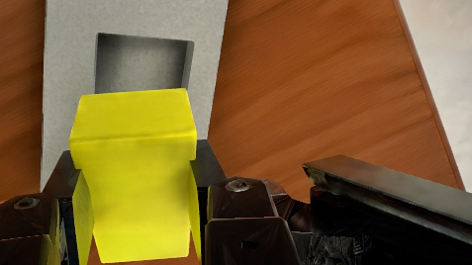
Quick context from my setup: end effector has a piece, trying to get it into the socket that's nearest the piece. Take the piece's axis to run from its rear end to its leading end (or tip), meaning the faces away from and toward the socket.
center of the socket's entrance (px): (137, 122)
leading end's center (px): (140, 178)
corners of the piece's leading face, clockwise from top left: (80, 93), (186, 86), (191, 250), (101, 258)
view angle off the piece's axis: 34.4 deg
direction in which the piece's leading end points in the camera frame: [-0.07, -0.40, 0.91]
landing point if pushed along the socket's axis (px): (138, 136)
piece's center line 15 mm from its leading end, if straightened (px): (141, 207)
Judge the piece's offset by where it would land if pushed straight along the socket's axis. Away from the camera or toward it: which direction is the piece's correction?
Toward the camera.
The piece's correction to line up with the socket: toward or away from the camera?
Toward
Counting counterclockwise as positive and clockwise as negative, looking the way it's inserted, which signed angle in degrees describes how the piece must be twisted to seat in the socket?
-9.1°
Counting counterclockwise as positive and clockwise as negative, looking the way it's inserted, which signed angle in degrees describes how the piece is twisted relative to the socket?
9.1°
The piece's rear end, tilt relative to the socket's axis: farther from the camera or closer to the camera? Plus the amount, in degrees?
3.5 deg farther
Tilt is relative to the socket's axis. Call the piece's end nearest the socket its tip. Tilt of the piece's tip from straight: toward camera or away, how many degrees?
Toward, 3.5°
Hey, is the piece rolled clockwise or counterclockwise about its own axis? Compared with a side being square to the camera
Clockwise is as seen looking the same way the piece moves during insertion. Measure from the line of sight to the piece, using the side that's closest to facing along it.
counterclockwise
